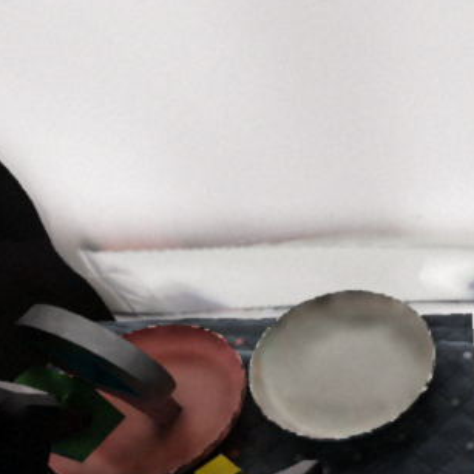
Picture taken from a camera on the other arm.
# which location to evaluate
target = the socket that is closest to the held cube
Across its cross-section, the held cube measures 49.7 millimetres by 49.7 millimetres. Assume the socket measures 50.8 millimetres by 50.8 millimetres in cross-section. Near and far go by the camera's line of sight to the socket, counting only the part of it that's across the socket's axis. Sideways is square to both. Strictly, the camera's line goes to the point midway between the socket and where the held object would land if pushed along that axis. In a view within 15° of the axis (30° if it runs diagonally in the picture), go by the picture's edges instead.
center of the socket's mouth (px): [93, 372]
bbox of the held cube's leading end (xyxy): [33, 363, 127, 417]
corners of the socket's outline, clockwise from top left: [41, 345], [93, 360], [139, 395], [92, 382]
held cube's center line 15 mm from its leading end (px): [68, 405]
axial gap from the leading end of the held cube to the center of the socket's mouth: 17.9 mm
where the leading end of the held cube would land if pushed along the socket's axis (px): [97, 375]

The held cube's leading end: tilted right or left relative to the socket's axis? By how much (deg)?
right, 5°

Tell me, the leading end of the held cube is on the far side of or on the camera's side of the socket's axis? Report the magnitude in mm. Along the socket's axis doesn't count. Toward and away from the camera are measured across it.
Can't tell exactly from this view: somewhere between 3.0 mm to the camera's side and 20.0 mm to the far side. A closer look or another angle would help.

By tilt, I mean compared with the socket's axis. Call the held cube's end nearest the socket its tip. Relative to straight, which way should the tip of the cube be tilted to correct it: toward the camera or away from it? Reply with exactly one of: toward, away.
toward

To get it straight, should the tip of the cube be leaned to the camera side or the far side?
Lean it 3° to the camera side.

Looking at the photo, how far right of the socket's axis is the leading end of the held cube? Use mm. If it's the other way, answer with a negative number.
3.3

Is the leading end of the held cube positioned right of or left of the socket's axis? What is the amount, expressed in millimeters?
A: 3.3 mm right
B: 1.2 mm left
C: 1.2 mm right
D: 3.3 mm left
A
